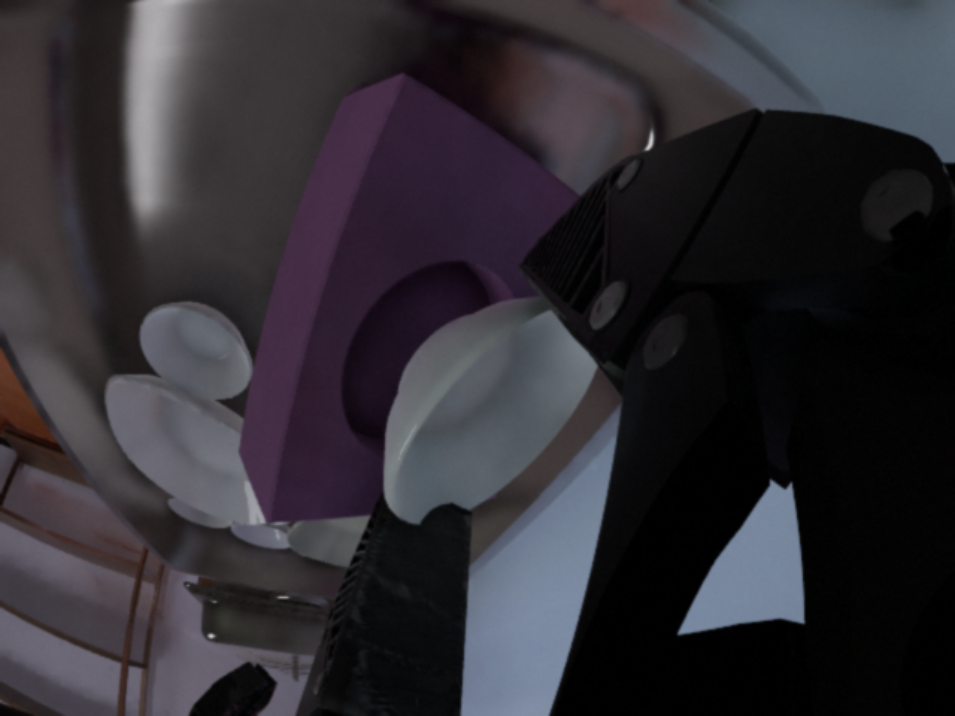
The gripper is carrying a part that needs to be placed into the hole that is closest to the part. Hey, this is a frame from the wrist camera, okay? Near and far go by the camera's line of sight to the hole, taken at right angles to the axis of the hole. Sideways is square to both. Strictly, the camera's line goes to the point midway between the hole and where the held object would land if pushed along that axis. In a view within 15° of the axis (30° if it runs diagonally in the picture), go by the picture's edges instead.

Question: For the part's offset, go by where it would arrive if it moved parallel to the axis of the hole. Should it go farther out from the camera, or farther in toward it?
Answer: Farther out from the camera, 2.7 mm.

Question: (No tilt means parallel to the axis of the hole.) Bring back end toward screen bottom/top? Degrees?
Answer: Toward screen top, 9°

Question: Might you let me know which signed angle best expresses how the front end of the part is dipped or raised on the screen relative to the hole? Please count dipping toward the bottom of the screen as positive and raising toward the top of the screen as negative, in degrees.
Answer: -9°

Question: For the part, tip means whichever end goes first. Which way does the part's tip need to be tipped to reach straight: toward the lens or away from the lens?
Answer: Away from the lens, by 12°.

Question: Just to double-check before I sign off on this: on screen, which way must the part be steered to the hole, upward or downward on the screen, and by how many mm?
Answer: Downward, 1.3 mm

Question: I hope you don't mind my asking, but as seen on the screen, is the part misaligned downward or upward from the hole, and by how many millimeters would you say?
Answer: Upward, 1.3 mm
